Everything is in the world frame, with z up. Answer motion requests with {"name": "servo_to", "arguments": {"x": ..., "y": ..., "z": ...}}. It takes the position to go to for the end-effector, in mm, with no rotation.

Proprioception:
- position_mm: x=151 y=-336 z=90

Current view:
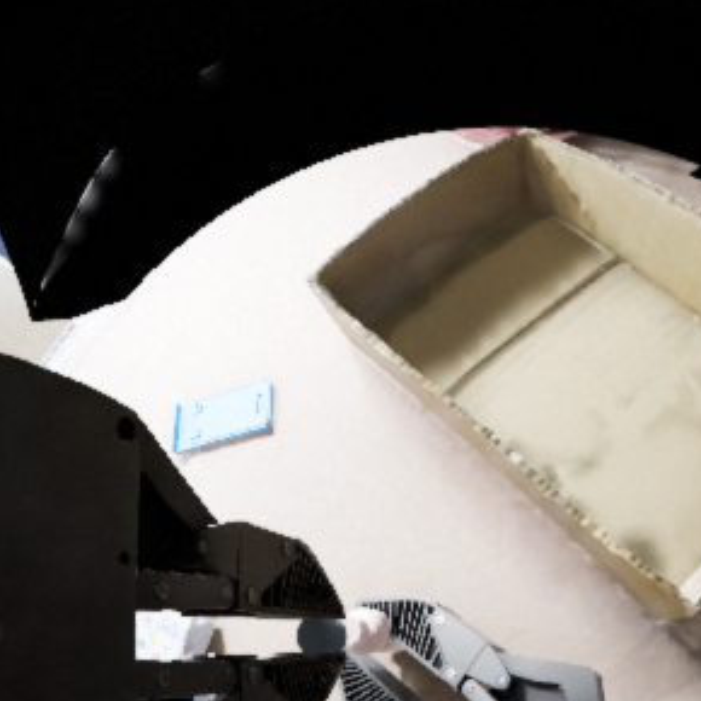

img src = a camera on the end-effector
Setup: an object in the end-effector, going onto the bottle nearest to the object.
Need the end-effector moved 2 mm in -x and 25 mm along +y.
{"name": "servo_to", "arguments": {"x": 149, "y": -311, "z": 90}}
